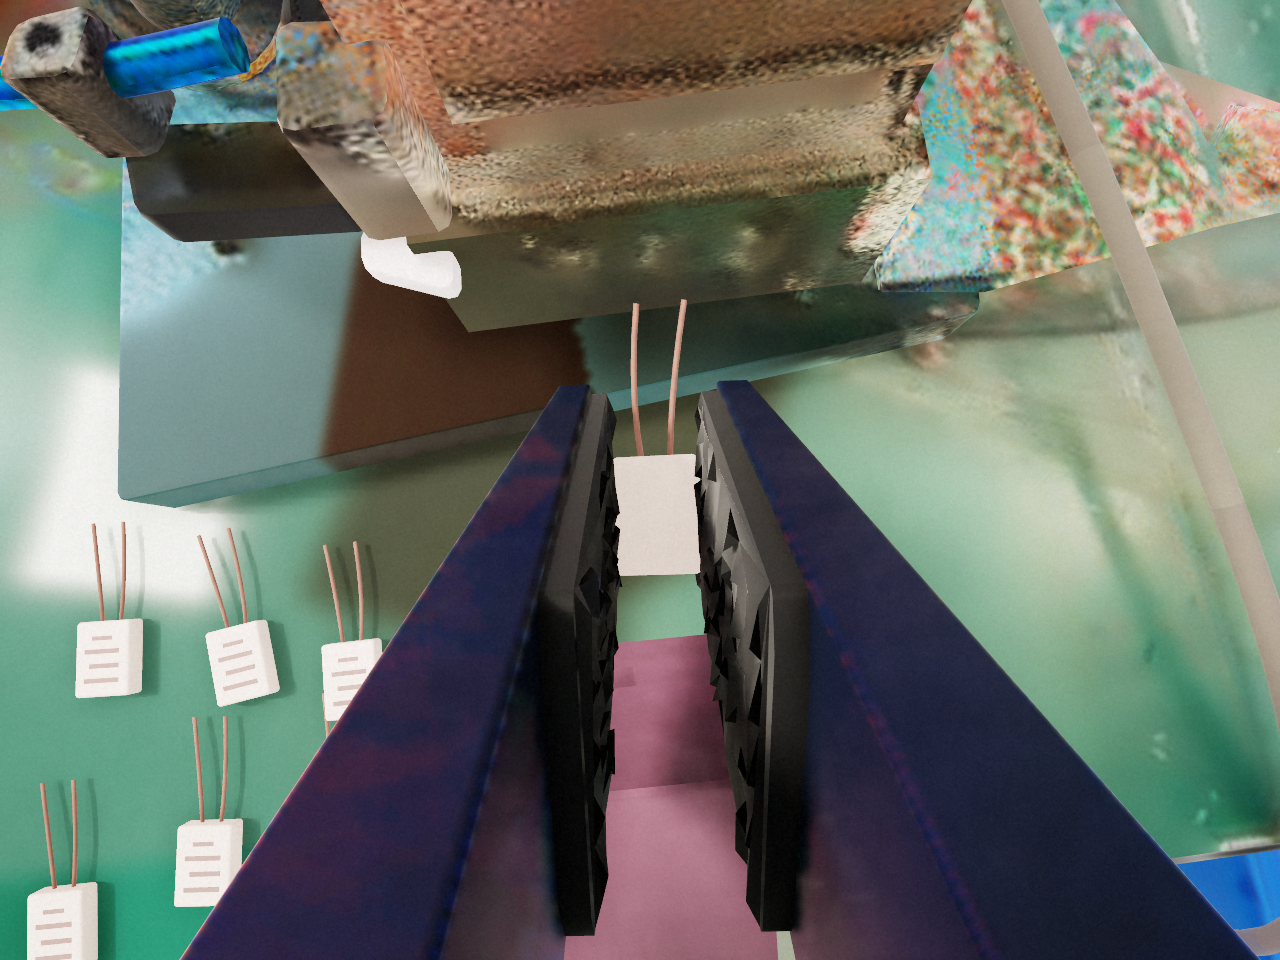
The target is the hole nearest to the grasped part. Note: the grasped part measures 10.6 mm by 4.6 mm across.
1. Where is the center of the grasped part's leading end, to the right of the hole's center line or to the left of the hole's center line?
right

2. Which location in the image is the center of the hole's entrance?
(594, 679)

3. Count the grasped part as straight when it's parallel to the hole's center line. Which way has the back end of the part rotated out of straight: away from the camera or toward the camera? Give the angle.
Away from the camera, 18°

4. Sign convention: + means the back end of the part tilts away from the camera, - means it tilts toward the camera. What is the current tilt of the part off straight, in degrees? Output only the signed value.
+18

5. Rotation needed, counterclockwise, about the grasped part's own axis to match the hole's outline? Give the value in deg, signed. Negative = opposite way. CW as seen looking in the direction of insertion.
9

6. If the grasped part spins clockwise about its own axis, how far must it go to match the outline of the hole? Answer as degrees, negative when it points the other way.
-9

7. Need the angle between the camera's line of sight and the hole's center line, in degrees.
62 degrees

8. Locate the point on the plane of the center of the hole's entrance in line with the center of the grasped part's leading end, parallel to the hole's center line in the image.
(669, 683)

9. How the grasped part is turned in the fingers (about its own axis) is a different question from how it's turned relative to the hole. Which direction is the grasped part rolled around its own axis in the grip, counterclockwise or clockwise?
clockwise

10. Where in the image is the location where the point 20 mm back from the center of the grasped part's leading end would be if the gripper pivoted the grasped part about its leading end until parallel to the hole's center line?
(644, 414)

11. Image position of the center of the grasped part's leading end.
(659, 574)

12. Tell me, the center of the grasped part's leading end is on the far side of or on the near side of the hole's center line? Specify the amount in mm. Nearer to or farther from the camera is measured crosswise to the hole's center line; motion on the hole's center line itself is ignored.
near side, 3.3 mm

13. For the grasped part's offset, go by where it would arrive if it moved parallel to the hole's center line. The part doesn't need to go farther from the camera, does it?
Yes, it does.

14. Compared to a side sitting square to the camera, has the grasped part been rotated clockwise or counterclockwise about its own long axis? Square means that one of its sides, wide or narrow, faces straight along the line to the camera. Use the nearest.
clockwise

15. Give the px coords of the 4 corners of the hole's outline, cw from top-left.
(553, 674), (636, 665), (637, 685), (549, 694)

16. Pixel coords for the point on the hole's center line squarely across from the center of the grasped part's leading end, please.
(581, 573)
